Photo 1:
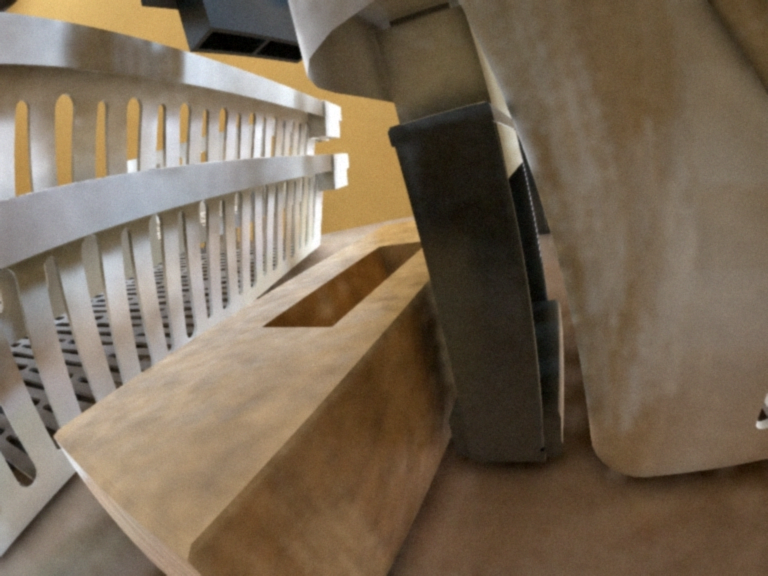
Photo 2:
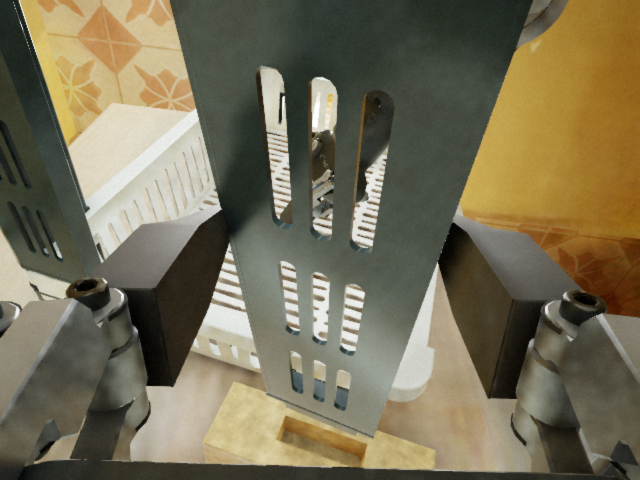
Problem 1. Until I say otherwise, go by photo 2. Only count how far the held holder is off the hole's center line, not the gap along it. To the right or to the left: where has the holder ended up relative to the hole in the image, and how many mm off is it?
To the left, 2.5 mm
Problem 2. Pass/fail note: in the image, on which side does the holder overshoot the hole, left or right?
Left
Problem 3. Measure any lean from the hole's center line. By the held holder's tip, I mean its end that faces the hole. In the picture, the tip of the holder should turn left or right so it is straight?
left
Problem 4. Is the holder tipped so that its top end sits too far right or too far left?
left
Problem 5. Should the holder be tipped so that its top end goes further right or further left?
right
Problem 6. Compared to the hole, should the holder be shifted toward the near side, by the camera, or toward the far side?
Toward the far side, 14.2 mm.
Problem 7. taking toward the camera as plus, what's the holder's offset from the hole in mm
+14.2 mm
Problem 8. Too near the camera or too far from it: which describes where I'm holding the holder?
Too near the camera.
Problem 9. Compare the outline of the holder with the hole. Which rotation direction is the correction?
Counterclockwise
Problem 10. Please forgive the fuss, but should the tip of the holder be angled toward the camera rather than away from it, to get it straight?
Yes
